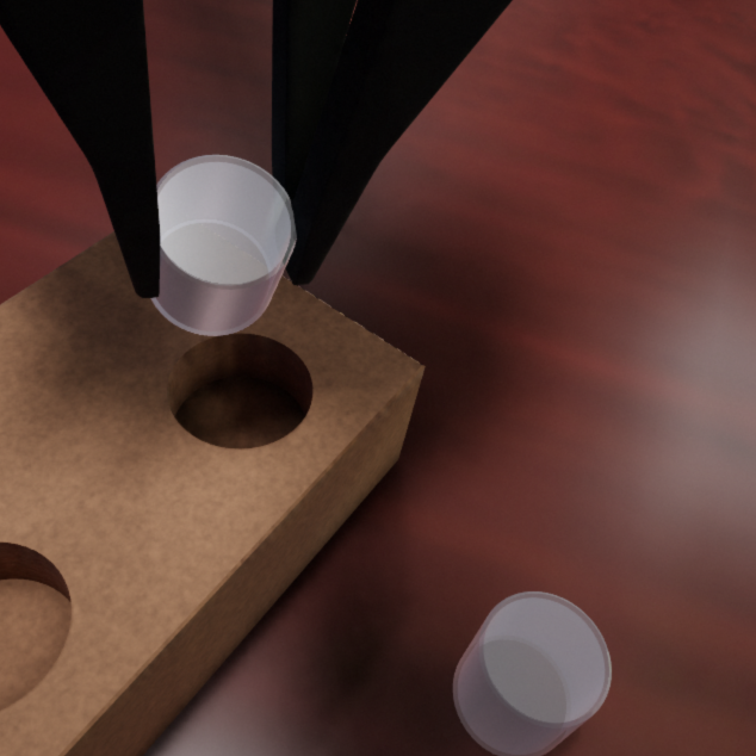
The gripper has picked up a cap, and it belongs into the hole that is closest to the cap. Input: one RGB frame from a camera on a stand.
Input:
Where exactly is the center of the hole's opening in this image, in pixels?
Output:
(241, 387)
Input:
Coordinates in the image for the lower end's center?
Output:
(210, 275)
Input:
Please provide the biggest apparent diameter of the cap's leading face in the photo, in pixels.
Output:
131 px
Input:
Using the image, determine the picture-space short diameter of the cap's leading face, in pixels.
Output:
117 px
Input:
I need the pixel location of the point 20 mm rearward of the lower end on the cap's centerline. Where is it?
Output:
(221, 231)
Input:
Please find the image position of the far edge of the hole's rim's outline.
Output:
(239, 333)
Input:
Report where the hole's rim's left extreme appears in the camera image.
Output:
(166, 389)
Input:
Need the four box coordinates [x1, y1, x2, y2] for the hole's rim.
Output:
[166, 333, 312, 448]
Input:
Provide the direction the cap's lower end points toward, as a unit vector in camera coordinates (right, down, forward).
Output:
[-0.29, 0.29, 0.91]
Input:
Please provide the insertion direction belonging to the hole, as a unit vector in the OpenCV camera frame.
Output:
[-0.13, 0.62, 0.77]
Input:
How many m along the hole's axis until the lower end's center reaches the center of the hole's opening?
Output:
0.014 m
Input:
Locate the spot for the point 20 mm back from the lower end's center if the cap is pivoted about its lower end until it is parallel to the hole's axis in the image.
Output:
(207, 196)
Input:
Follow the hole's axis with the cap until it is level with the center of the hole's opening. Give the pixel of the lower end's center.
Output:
(212, 323)
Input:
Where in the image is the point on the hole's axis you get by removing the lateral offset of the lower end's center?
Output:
(241, 342)
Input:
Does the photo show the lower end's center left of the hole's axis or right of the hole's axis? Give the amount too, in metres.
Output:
left, 0.005 m
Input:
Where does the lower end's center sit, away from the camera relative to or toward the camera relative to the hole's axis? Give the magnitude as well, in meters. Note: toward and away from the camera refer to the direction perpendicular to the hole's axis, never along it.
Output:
away, 0.017 m
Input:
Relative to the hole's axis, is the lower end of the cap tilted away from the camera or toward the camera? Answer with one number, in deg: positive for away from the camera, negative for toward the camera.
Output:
21.6
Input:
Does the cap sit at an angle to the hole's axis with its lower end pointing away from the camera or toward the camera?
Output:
away
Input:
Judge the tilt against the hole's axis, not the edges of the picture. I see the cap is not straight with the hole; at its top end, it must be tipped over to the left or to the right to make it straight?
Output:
It must be tipped to the left.
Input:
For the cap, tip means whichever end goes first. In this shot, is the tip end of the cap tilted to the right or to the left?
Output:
It's tilted to the left.
